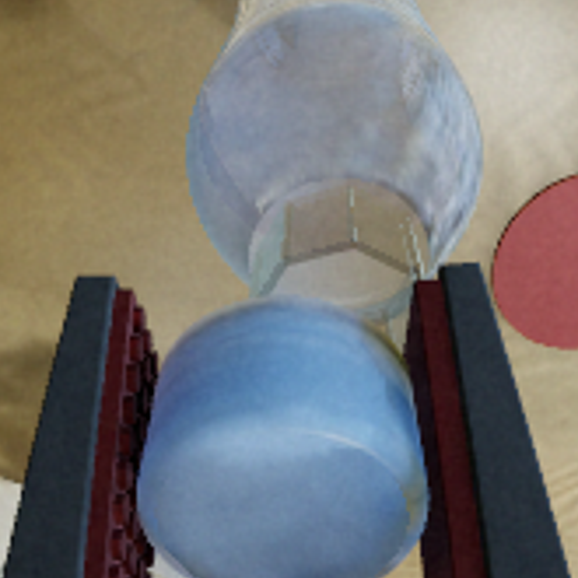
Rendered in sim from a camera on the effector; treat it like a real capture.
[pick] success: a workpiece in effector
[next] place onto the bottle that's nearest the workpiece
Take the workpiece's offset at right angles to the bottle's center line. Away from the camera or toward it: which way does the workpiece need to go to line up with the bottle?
toward
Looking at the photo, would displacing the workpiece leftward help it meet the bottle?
No
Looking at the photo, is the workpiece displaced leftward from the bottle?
Yes
